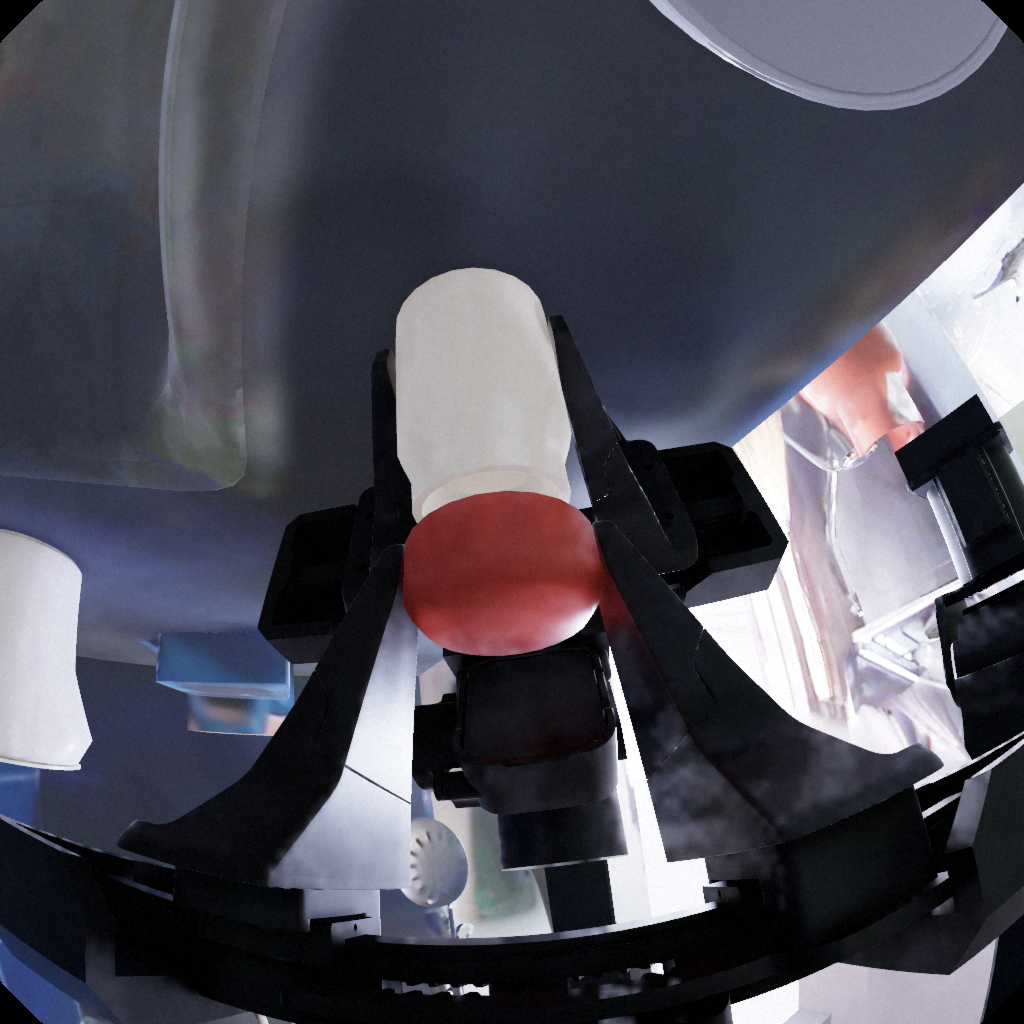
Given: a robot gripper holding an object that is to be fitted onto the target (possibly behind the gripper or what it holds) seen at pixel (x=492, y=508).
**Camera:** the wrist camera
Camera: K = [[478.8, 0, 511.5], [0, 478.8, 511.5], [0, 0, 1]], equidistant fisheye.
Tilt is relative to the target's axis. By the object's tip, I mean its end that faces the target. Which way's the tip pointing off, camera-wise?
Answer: Away from the camera.
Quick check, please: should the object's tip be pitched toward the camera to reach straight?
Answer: Yes
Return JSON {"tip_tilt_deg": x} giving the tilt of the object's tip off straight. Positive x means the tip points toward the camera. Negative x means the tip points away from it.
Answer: {"tip_tilt_deg": -12}
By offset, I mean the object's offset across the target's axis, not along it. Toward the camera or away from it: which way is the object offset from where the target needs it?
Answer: Away
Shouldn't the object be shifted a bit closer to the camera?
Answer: Yes
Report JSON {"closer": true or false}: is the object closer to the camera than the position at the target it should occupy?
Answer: {"closer": false}
